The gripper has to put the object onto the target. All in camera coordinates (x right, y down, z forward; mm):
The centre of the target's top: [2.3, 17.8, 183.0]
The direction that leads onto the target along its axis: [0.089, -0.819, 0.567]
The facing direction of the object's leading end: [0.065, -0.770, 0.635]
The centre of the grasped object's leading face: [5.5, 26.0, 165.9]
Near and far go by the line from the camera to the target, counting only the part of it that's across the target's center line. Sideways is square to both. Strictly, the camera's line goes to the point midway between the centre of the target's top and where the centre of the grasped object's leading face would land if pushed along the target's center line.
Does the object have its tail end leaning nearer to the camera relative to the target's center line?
yes
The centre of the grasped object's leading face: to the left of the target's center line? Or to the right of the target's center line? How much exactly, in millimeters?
right, 4.5 mm
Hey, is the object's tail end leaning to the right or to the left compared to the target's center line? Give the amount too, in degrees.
right, 1.3°
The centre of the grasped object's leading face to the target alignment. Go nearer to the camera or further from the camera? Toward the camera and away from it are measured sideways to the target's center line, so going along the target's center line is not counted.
further
